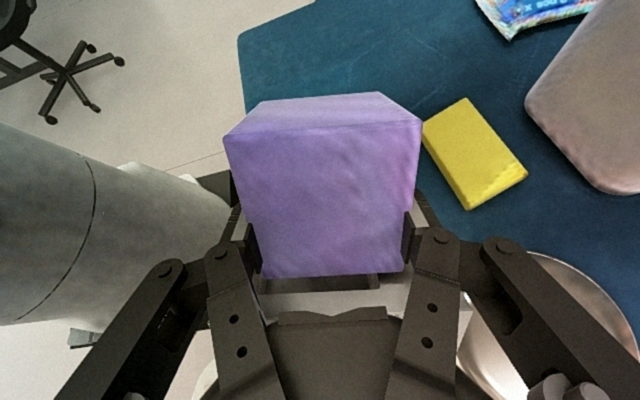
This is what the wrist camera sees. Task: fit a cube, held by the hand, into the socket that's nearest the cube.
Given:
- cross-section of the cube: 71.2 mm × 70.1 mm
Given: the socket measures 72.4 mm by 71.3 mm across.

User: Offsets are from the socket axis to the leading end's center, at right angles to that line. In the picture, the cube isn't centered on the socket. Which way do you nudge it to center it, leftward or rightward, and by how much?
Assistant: Leftward, 10.3 mm

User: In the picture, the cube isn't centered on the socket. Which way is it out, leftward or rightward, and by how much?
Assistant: Rightward, 10.3 mm

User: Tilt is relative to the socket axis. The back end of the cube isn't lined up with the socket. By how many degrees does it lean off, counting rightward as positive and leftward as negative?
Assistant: -2°

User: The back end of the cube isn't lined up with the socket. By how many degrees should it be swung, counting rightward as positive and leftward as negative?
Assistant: +2°

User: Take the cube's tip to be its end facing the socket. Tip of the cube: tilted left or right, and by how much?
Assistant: Right by 2°

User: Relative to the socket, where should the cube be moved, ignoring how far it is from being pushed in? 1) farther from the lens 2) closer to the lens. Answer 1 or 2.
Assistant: 1

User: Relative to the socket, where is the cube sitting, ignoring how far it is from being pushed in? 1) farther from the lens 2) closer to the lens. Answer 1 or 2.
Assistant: 2

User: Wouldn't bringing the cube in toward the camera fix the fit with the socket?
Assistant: No
